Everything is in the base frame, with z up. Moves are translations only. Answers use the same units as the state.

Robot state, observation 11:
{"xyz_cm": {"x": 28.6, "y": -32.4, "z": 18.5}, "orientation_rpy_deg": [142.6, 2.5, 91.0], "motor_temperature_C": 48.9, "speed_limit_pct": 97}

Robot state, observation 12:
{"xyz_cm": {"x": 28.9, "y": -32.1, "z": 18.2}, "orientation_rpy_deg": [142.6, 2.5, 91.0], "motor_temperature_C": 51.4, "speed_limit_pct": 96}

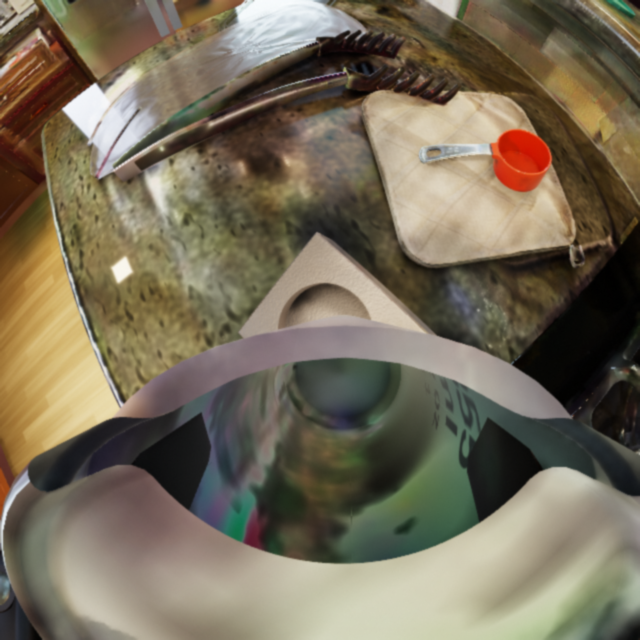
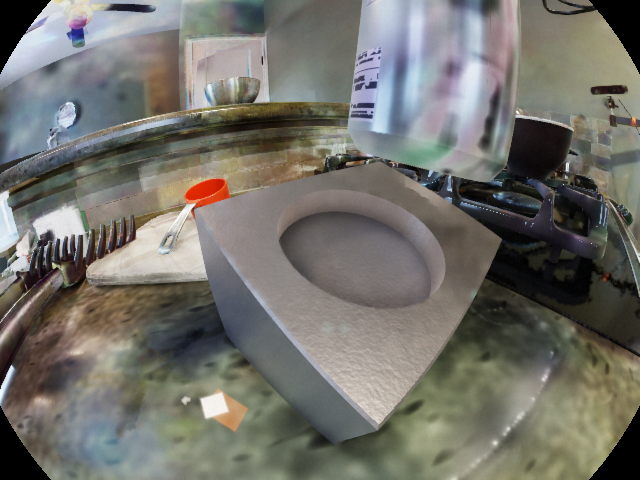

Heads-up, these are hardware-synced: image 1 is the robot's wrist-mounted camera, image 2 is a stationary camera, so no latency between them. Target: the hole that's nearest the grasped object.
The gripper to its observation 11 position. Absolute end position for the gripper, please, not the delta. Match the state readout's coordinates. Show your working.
Now at {"x": 28.9, "y": -32.1, "z": 18.2}
Move by {"x": -0.3, "y": -0.3, "z": 0.3}
x: 28.9 - 0.3 = 28.6
y: -32.1 - 0.3 = -32.4
z: 18.2 + 0.3 = 18.5
Final answer: {"x": 28.6, "y": -32.4, "z": 18.5}

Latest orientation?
[142.6, 2.5, 91.0]
